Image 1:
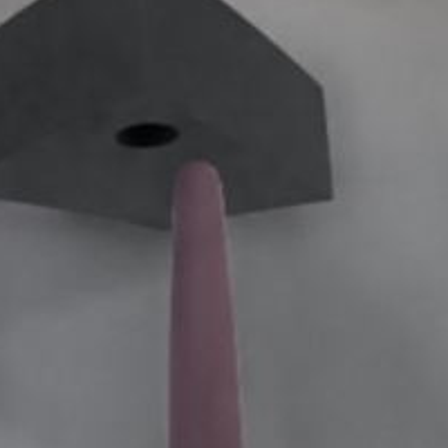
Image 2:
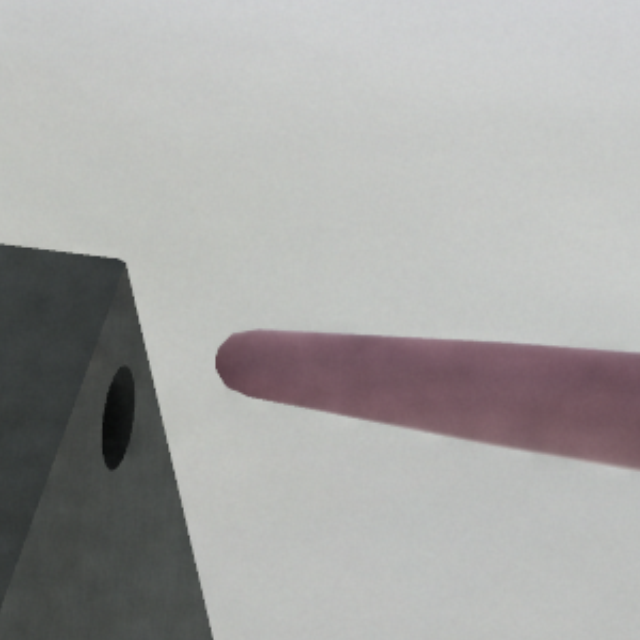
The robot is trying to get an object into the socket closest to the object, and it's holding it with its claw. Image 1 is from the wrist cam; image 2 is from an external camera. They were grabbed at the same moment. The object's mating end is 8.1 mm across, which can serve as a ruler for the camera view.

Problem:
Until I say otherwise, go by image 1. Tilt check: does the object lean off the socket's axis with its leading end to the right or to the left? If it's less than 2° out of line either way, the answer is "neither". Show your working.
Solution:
Leading end at [197, 164]
30 mm back along its center line: [203, 388]
If it were straight, that would be at [209, 388]
The difference has a component of 5.4 px to the left
At about 7.99 px/mm, that's 5.4 / 7.99 = 0.7 mm
Its tail end leans asin(0.7 / 30) = 1° that way, so its leading end points to the right
Answer: neither
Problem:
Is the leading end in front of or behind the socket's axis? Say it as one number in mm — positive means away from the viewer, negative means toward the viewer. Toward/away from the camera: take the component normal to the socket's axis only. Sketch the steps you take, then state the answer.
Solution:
Image 1: leading end at [197, 164], socket at [147, 136]
Image 2: leading end at [219, 358], socket at [118, 418]
Let g be the gap along the axis, d the offset away from image 1's camera, and s the offset to the right in image 1
s ≈ 6.3 mm
In image 1 it looks 4.1 mm out along the axis: 0.91 g + 0.41 d - 0.02 s = 4.1
In image 2 it looks -6.0 mm across the axis (down is positive): 0.96 d - 0.29 s = -6.0
Solving: g = 6.6 mm, d = -4.3 mm
Answer: -4.3
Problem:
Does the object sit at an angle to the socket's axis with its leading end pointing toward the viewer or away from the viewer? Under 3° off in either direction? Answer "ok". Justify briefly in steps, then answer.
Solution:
If it were straight, the object would be seen about 69° from end-on
It's seen about 68° from end-on
Its tail end leans 69 - 68 = 1° toward the viewer, so its leading end points away from the viewer
Answer: ok
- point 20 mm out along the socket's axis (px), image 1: [153, 269]
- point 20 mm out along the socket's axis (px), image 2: [350, 448]
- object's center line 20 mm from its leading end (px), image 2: [450, 387]
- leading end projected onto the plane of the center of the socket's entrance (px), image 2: [144, 348]
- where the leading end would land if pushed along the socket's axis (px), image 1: [194, 120]
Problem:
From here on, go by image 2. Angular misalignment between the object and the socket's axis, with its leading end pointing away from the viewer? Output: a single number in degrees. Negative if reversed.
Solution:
1
